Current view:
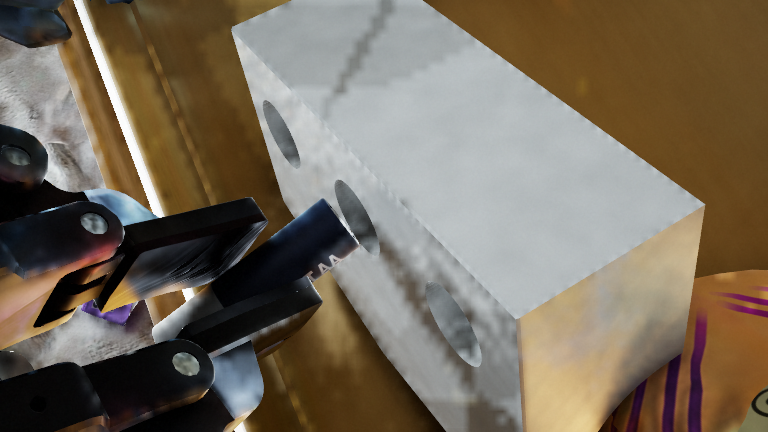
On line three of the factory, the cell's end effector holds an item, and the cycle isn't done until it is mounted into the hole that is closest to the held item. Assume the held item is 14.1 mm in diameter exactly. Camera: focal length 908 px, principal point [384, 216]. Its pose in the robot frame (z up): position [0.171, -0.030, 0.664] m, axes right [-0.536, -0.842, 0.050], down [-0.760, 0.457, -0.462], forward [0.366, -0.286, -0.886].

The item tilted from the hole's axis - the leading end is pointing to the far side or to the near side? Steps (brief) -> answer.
If it were straight, the item would be seen about 76° from end-on
It's seen about 92° from end-on
Its rear end leans 92 - 76 = 16° to the far side, so its leading end points to the near side
=> Near side

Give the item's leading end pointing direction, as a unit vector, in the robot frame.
[0.04, -0.95, 0.32]

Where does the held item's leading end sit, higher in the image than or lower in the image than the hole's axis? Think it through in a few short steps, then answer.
Leading end at [342, 220], hole at [356, 217]
Gap along the axis ≈ 3.8 mm
Pushed straight in, it lands at [356, 213]
Its miss has a component of 3.9 px toward the top of the picture
Scale that way ≈ 4.33 px/mm
Offset = 3.9 / 4.33 = 0.9 mm
=> Higher

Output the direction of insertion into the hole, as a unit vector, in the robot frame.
[0.00, -1.00, 0.00]

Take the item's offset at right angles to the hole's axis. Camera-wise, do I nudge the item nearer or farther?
farther

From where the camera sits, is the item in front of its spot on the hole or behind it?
in front

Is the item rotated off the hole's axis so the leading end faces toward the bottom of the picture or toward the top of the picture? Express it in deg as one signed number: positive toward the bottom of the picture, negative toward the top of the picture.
-9

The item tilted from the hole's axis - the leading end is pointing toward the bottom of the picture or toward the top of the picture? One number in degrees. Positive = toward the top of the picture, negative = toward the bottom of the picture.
+9

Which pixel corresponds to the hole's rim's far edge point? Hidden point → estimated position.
[347, 222]

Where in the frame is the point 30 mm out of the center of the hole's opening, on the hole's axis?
[241, 279]

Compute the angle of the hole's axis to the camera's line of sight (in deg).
75 degrees

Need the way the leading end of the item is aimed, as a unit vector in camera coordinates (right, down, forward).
[0.79, -0.61, 0.00]

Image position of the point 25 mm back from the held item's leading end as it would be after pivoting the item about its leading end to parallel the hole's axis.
[245, 272]
